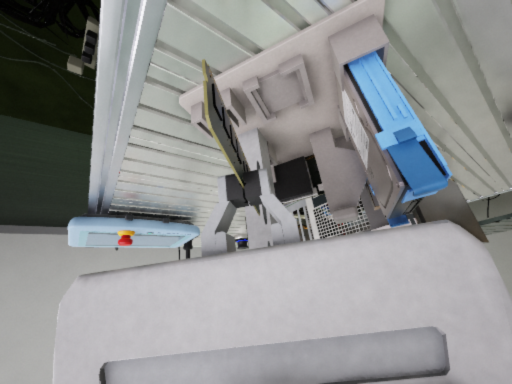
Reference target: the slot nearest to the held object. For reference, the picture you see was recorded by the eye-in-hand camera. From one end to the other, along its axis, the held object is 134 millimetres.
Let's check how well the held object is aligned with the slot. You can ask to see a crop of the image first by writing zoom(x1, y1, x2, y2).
zoom(140, 80, 310, 250)
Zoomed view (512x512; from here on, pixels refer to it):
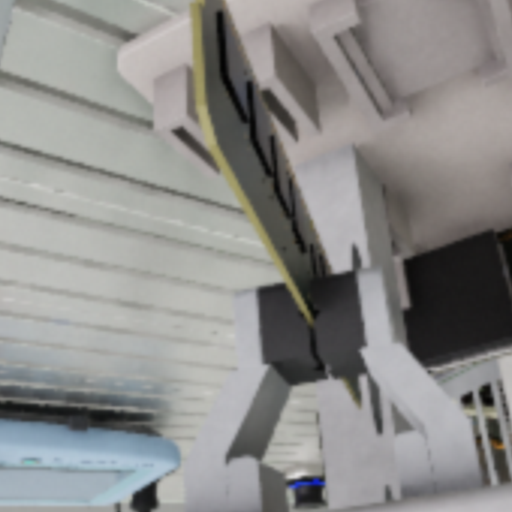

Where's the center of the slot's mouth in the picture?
(374,393)

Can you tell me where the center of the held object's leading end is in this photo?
(355,362)

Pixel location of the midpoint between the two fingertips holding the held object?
(312,283)

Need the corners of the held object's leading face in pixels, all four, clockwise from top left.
(347,321), (351,321), (363,405), (359,406)

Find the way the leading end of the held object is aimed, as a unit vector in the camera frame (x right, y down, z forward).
[0.15, 0.34, 0.93]

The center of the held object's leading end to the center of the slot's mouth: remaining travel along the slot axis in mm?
Hard to tell at this size: roughly 36 to 62 mm. A closer look would help.

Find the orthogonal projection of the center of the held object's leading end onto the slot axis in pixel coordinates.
(316,356)

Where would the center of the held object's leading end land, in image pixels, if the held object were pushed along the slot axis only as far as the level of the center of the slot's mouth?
(408,399)

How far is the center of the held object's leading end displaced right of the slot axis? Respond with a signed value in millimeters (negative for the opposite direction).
13.4

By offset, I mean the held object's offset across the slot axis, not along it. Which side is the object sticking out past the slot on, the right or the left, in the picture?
right

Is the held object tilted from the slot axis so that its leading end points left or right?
Left

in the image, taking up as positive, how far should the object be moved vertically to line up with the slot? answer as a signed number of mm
+3.9 mm

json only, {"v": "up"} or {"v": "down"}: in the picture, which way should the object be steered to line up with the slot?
{"v": "up"}
